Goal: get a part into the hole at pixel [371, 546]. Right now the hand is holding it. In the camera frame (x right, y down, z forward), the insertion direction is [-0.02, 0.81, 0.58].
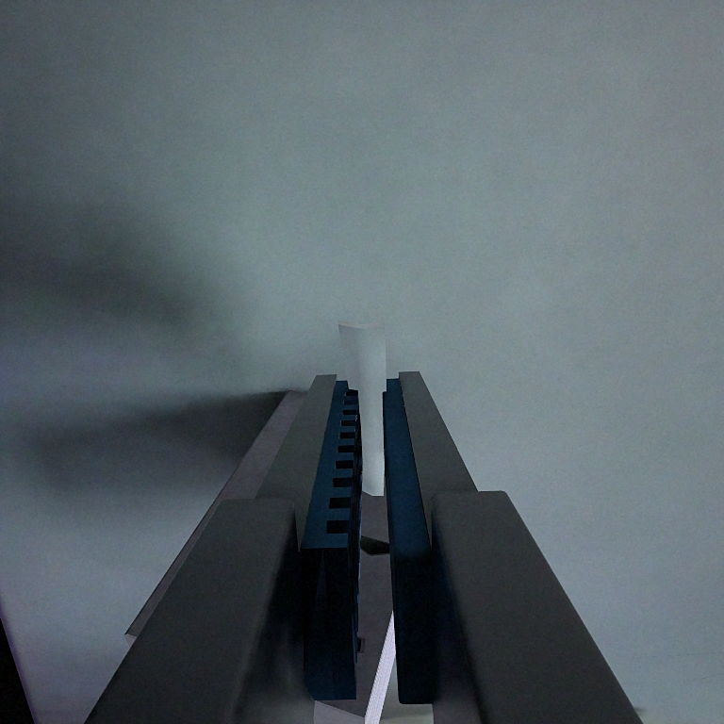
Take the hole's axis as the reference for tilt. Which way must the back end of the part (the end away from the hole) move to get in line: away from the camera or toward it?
Away from the camera
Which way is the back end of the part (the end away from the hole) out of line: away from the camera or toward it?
Toward it
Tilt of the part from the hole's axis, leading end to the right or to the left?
right
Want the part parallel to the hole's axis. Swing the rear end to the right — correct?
yes
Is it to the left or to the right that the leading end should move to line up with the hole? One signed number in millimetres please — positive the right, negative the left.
0.4
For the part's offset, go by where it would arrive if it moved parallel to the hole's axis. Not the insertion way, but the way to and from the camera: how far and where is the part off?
7.6 mm too far from the camera
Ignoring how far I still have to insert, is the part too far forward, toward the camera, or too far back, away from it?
It's too far back.
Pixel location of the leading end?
(372, 492)
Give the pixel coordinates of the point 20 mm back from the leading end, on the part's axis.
(368, 439)
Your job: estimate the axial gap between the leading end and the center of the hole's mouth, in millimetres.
7.7 mm
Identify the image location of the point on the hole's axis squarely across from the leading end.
(372, 523)
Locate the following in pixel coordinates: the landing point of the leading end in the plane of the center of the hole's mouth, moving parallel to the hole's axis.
(370, 516)
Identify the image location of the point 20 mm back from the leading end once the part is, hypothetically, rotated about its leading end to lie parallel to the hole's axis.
(375, 420)
